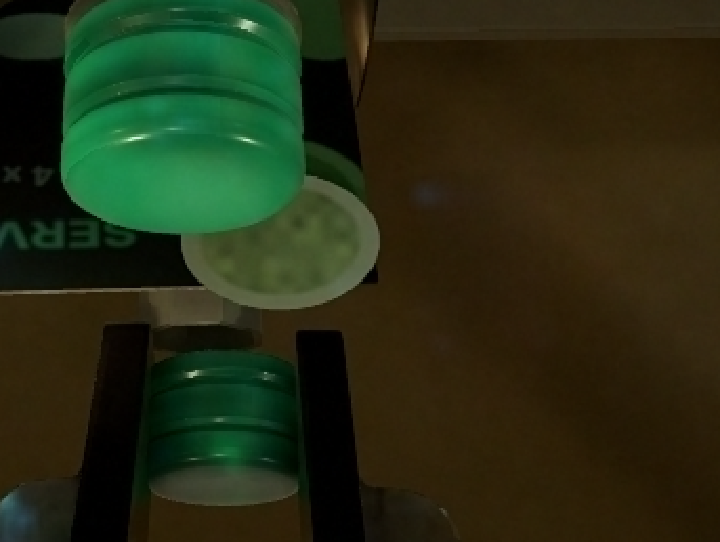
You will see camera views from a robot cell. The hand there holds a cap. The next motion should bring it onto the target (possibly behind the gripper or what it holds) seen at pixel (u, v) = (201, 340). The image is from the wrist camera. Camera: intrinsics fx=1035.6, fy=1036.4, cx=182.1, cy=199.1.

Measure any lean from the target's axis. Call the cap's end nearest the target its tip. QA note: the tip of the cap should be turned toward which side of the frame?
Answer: Left
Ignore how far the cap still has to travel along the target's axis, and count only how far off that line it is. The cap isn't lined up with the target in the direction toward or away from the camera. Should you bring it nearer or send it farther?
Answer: Nearer
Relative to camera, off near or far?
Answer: Far
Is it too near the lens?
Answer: No
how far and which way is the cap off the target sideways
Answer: 3.4 mm right
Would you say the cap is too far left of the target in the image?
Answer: No
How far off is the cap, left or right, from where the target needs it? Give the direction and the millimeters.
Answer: 3.4 mm right
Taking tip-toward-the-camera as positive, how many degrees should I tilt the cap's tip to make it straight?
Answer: 7.1 degrees
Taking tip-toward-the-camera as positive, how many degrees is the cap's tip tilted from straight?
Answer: -7.1 degrees
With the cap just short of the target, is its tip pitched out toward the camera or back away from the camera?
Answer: Back away from the camera
